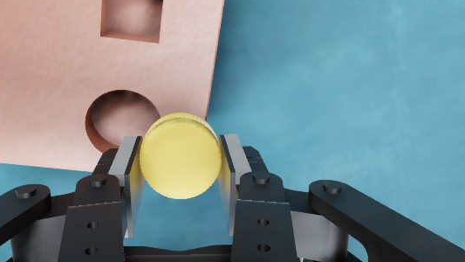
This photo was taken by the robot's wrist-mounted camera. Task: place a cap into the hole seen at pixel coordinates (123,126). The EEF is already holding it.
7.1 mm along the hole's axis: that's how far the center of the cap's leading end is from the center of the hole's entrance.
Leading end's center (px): (180, 149)
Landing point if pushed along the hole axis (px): (180, 142)
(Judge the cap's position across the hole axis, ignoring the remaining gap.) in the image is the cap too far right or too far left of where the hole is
too far right
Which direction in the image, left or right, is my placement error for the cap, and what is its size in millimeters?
Right, 25 mm
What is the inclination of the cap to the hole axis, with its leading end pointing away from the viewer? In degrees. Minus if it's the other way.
17
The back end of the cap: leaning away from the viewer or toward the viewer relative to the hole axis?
Toward
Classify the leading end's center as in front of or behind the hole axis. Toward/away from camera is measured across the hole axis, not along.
Behind
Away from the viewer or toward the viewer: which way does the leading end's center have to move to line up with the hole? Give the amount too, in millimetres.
3 mm toward
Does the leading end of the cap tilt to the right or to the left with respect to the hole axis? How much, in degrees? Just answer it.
3° right
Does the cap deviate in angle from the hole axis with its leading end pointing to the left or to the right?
Right
